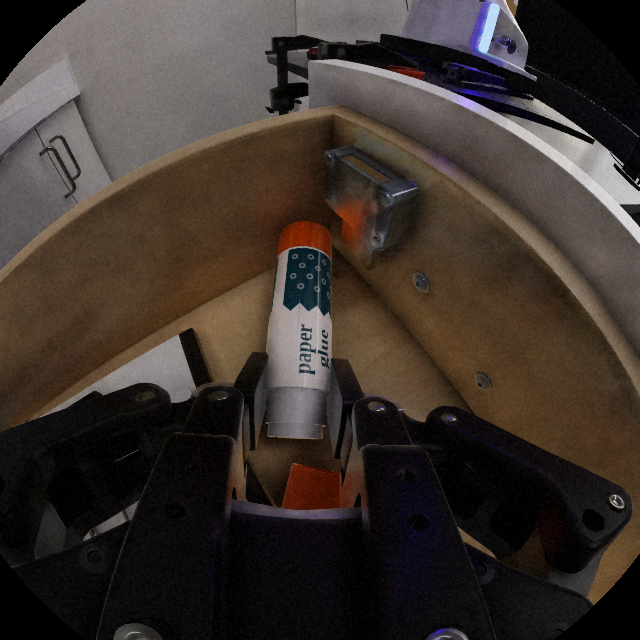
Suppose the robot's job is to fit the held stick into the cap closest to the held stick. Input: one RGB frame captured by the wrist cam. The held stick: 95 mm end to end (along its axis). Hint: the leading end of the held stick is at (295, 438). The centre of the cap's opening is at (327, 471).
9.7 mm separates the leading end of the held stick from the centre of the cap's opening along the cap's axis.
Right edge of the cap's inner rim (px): (359, 477)
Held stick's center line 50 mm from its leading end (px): (300, 317)
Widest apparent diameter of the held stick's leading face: 56 px
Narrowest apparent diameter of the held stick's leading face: 1 px
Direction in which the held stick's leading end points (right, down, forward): [-0.02, 0.90, -0.44]
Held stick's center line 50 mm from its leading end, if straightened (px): (326, 323)
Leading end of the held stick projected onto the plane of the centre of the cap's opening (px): (288, 462)
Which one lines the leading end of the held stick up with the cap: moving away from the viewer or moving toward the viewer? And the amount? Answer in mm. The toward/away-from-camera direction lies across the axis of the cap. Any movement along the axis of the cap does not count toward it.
Can't tell exactly from this view: somewhere between 5.0 mm toward and 14.0 mm away. A closer look or another angle would help.
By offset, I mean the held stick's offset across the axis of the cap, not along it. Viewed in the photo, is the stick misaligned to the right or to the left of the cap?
Left
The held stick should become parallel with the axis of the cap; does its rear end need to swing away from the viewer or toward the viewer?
Away
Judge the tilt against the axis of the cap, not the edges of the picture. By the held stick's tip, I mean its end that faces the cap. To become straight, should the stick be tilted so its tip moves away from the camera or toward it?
It should be tilted so its tip moves toward the camera.
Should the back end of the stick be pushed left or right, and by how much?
Right, 13°
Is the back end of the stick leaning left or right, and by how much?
Left, 13°
